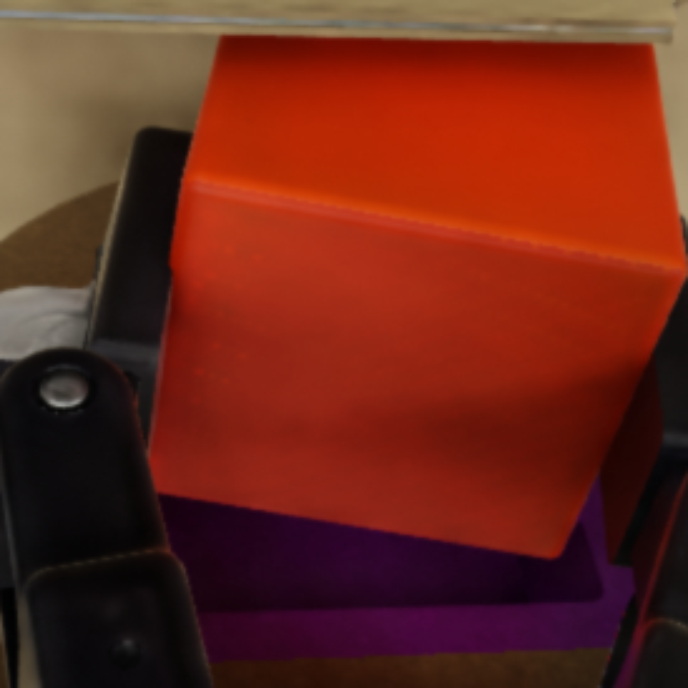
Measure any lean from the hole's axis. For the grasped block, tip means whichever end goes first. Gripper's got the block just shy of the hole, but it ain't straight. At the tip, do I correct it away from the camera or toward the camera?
Toward
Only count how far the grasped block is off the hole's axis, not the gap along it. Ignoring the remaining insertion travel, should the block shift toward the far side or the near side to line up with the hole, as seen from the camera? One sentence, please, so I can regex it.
It should shift toward the near side.
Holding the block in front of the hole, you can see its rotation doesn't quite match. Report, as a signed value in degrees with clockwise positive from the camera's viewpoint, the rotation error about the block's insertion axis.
+11.9 degrees
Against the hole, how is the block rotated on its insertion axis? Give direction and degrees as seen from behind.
Clockwise 11.9°
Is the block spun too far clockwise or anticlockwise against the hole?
clockwise
